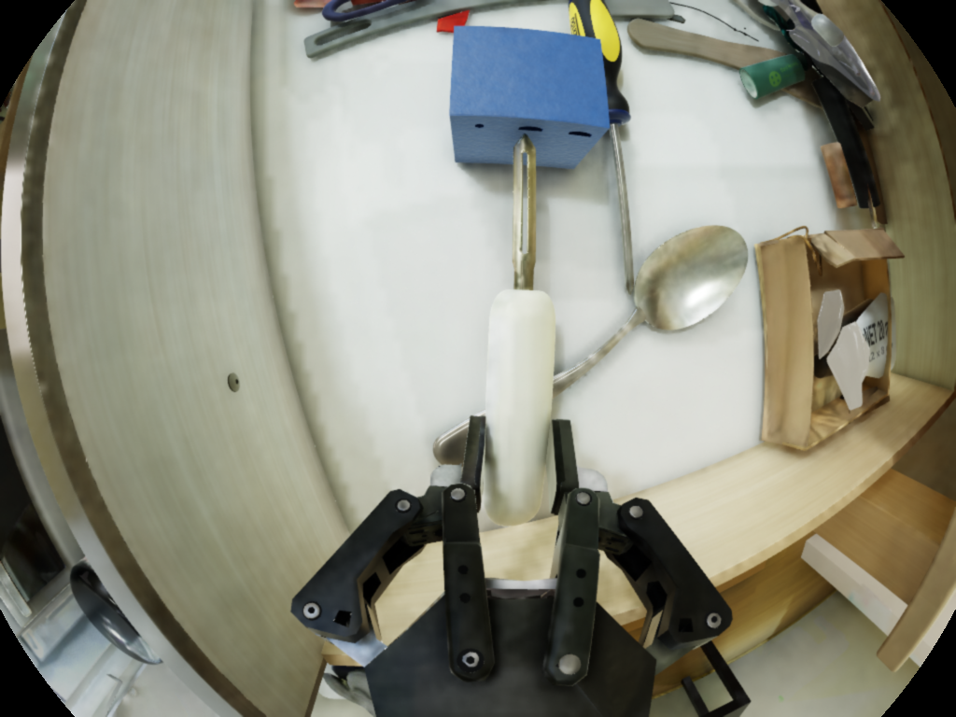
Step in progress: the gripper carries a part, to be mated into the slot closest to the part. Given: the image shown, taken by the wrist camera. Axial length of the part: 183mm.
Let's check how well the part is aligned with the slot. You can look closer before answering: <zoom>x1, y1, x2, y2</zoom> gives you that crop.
<zoom>470, 110, 570, 210</zoom>
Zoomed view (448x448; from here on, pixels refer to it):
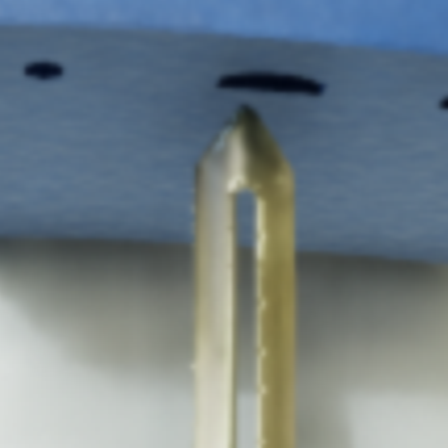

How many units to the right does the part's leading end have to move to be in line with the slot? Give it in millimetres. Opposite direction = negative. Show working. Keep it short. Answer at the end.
Leading end at (245, 106), slot at (272, 82)
Gap along the axis ≈ 1.9 mm
Pushed straight in, it lands at (245, 89)
Its miss has a component of 27.3 px to the left
Scale that way ≈ 10.22 px/mm
Offset = 27.3 / 10.22 = 2.7 mm
Answer: +2.7

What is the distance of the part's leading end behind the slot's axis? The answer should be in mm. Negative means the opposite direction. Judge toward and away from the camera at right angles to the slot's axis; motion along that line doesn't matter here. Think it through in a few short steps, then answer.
Leading end at (245, 106), slot at (272, 82)
Gap along the axis ≈ 1.9 mm
Pushed straight in, it lands at (245, 89)
Its miss has a component of 7.8 px away from the viewer
Scale that way ≈ 4.19 px/mm
Offset = 7.8 / 4.19 = 1.9 mm
Answer: +1.9

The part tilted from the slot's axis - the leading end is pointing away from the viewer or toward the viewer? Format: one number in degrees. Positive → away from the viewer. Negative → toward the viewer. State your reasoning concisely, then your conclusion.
If it were straight, the part would be seen about 65° from end-on
It's seen about 66° from end-on
Its back end leans 66 - 65 = 1° away from the viewer, so its leading end points toward the viewer
Answer: -1
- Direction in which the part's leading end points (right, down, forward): [0.03, -0.98, -0.19]
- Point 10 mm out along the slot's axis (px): (274, 172)
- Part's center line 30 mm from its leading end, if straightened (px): (246, 388)
